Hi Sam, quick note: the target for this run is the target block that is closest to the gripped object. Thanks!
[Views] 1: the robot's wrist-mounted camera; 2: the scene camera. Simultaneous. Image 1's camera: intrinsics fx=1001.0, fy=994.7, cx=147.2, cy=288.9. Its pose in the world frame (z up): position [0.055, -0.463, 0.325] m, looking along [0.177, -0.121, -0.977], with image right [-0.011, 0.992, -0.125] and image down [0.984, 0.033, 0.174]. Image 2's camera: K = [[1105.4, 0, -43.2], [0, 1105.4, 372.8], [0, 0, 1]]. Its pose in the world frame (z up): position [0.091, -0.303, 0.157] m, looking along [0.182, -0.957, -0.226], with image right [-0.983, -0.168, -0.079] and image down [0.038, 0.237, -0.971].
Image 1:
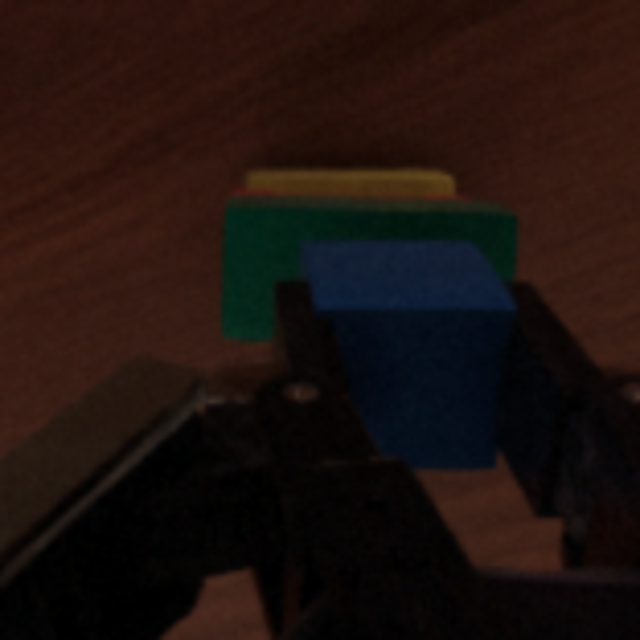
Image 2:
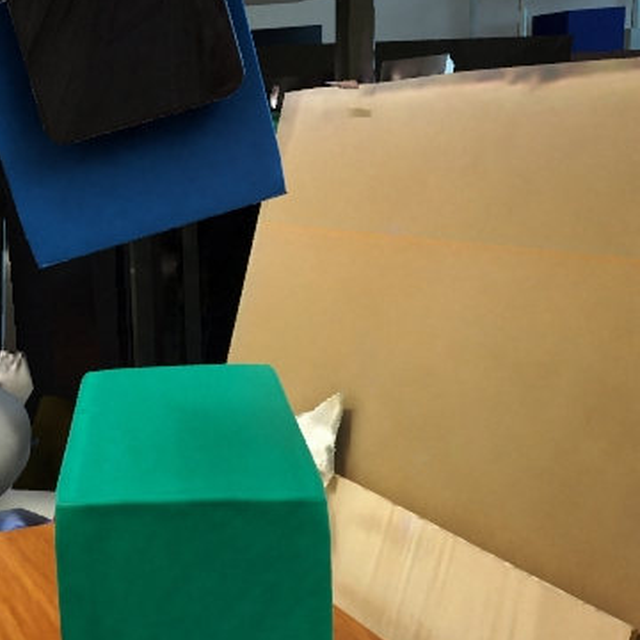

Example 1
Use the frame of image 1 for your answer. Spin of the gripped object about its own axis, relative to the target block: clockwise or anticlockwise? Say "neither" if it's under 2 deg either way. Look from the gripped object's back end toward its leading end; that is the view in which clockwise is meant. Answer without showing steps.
neither
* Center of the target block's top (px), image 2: [181, 417]
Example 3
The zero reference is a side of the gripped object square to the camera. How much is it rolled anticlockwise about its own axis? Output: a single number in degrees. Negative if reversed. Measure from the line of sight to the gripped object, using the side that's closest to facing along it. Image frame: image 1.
-23
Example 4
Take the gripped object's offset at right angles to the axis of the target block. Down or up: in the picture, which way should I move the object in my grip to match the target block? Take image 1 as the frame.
up
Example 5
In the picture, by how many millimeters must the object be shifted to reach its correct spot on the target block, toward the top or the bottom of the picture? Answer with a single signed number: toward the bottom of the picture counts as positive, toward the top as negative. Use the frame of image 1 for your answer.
-2.1 mm
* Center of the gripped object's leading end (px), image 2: [157, 209]
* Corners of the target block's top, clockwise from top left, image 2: [82, 368], [273, 361], [336, 495], [48, 500]
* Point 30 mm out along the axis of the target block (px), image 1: [381, 306]
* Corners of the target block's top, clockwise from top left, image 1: [223, 205], [521, 212], [510, 352], [220, 341]
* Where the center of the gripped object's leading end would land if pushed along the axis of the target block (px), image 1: [367, 288]
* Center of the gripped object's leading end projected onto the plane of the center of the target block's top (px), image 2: [165, 419]
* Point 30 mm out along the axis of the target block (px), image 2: [173, 182]
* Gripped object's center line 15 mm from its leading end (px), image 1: [395, 352]
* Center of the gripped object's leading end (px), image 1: [380, 314]
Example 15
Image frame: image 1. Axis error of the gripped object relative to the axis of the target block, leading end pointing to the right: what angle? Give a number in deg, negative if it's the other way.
-4
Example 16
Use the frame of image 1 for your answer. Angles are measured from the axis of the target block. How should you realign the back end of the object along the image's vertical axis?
Tilt it up
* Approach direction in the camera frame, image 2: [0.08, 0.97, 0.23]
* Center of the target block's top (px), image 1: [366, 278]
